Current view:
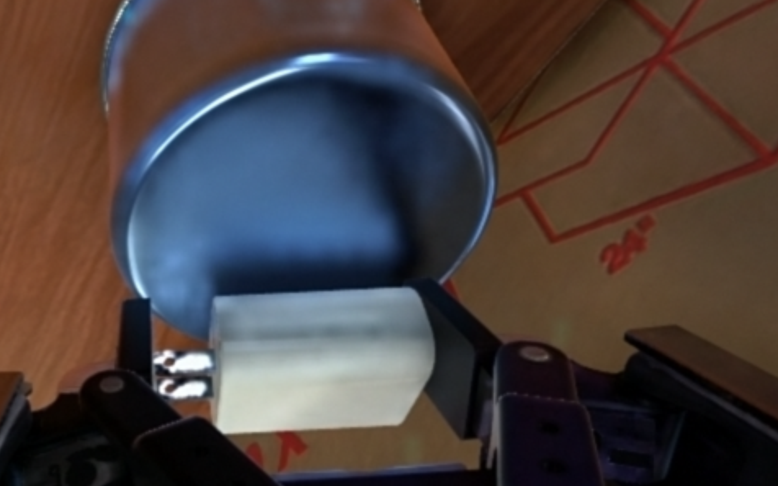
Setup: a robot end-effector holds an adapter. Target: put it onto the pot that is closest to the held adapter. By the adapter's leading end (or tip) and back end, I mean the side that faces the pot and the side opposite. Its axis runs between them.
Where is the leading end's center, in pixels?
(301, 324)
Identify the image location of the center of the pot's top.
(306, 237)
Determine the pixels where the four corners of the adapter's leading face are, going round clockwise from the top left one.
(212, 291), (409, 282), (378, 352), (207, 360)
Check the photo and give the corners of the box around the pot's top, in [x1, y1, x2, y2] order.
[122, 65, 498, 353]
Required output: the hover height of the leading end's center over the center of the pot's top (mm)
3 mm
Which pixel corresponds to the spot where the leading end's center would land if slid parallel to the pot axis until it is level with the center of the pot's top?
(299, 315)
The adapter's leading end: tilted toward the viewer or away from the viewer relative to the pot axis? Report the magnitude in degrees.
Toward, 6.1°
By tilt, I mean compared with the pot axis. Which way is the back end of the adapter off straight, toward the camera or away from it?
Away from the camera, by 6.1°.
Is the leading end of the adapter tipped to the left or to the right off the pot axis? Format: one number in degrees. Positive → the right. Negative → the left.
1.9
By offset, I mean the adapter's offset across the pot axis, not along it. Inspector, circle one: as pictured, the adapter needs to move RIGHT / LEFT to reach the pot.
Right
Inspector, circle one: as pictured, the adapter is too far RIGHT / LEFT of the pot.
Left
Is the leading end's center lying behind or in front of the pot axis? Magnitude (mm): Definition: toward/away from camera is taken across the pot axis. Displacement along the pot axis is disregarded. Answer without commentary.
Behind, 26 mm
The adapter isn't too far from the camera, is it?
Yes, it is.
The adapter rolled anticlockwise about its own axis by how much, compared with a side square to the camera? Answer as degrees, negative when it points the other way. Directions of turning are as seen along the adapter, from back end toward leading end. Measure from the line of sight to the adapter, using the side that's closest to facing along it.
-15.0
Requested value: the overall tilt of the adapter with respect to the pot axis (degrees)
6.4°
